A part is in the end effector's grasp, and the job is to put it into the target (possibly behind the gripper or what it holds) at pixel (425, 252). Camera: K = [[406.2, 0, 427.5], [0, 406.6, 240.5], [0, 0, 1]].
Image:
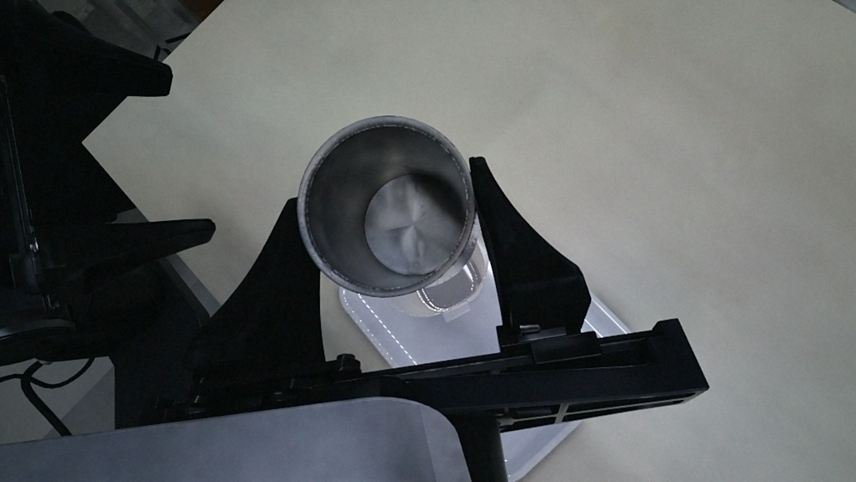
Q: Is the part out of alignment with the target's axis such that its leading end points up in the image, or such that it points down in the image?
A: Up

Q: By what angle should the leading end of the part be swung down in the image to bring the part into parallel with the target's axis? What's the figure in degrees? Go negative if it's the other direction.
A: 6

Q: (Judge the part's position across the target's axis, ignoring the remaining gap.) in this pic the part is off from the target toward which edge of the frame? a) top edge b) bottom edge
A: a

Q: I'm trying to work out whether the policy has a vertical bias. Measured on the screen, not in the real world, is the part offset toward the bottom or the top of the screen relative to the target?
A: Top

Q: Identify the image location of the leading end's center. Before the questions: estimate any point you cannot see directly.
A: (417, 227)

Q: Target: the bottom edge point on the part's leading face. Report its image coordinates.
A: (418, 288)

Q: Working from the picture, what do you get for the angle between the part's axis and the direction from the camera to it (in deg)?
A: 11°

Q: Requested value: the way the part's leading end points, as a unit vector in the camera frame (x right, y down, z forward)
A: [0.14, 0.07, 0.99]

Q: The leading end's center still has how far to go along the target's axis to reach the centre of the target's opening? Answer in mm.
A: Can't tell exactly when looking along the axis: about 10 to 37 mm. A side view would help.

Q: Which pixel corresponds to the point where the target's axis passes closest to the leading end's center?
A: (417, 243)

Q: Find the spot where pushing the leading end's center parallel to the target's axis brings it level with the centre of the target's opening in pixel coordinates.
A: (425, 237)
